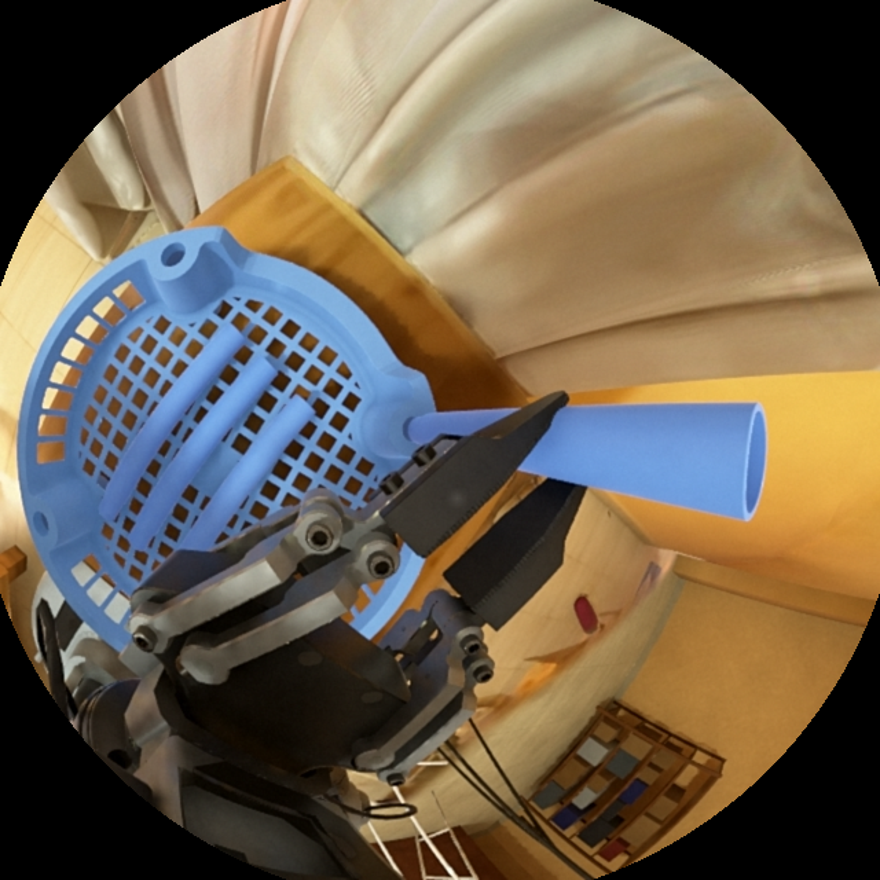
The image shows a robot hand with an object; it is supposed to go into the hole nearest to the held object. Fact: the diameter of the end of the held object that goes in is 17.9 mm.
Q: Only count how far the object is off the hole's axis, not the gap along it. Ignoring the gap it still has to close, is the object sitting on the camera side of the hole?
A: Yes
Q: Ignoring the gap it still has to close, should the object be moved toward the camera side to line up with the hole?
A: No
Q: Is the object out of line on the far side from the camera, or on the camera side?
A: On the camera side, 1.7 mm.
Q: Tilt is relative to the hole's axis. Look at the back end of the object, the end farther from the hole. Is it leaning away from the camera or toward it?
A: Toward it
